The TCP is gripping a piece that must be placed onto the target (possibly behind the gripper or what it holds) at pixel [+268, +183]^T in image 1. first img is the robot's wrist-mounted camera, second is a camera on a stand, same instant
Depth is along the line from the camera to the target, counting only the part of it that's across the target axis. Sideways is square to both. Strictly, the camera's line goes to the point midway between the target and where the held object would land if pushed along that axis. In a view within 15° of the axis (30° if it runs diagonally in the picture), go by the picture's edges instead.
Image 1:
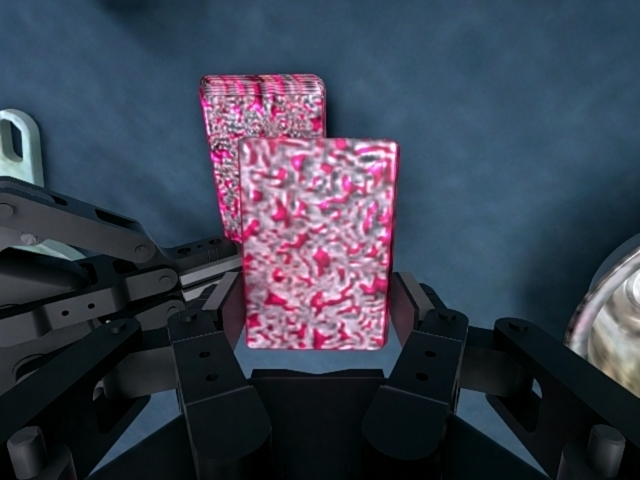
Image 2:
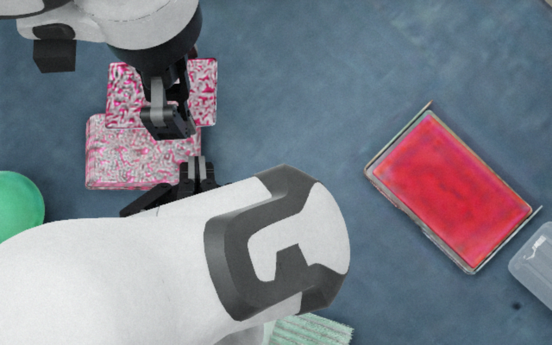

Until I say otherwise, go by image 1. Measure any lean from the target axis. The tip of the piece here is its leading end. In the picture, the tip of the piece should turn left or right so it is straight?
right
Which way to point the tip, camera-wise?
Toward the camera.
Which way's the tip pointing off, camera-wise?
Away from the camera.
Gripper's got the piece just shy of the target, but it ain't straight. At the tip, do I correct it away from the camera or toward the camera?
Toward
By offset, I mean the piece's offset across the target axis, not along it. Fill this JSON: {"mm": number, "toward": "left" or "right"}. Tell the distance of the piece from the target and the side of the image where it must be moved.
{"mm": 35, "toward": "left"}
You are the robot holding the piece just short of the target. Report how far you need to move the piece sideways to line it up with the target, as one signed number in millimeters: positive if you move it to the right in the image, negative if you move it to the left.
-35 mm
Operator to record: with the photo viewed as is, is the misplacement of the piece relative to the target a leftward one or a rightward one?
Rightward
